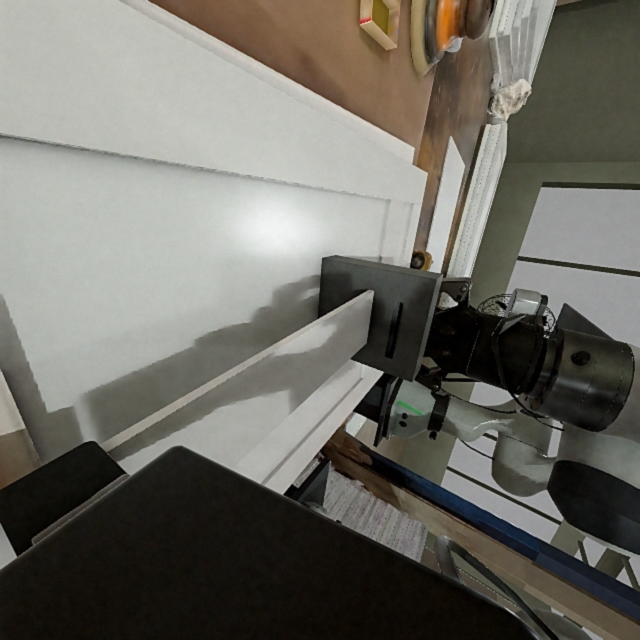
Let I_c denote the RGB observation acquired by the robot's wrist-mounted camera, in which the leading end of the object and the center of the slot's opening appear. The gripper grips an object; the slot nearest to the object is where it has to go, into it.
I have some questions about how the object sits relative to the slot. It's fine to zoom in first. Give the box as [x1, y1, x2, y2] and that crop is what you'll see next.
[160, 220, 450, 510]
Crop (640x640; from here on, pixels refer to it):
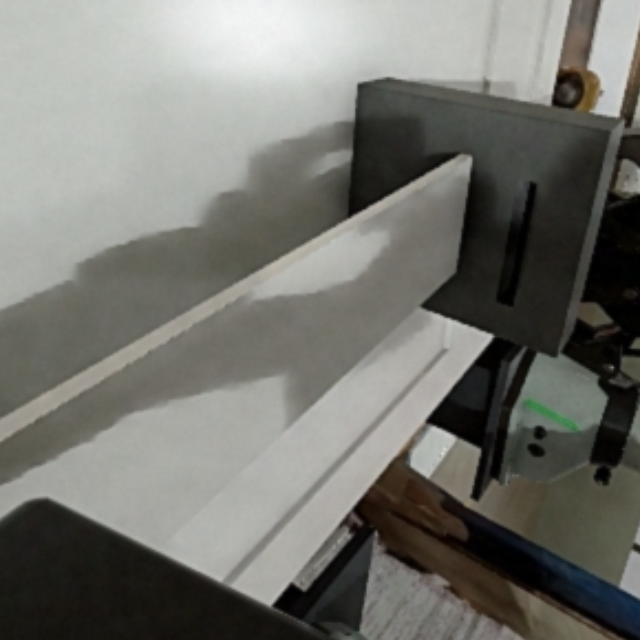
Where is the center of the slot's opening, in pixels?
(515, 245)
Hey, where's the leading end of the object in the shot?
(458, 215)
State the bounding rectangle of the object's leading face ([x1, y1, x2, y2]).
[446, 153, 472, 272]
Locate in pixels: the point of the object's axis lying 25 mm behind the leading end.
(433, 234)
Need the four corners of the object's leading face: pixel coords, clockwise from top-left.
(461, 153), (472, 156), (456, 272), (446, 268)
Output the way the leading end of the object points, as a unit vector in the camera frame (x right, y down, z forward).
[0.54, -0.32, 0.78]
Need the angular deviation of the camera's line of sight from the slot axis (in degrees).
27
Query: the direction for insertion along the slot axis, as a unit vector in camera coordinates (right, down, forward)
[0.54, -0.29, 0.79]
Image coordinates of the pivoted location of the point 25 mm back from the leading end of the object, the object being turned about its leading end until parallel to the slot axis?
(433, 232)
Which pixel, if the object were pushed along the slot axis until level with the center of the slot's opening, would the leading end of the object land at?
(461, 212)
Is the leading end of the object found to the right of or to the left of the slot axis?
left
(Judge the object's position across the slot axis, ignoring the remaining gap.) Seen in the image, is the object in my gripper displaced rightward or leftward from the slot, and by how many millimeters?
Leftward, 24.8 mm
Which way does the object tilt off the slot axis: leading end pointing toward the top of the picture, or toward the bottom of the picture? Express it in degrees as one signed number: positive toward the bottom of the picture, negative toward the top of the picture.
-2
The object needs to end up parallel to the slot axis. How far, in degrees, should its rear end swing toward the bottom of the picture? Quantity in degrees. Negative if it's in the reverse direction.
-2
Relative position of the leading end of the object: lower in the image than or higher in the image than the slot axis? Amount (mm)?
9.6 mm higher
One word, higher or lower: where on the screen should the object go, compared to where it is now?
lower
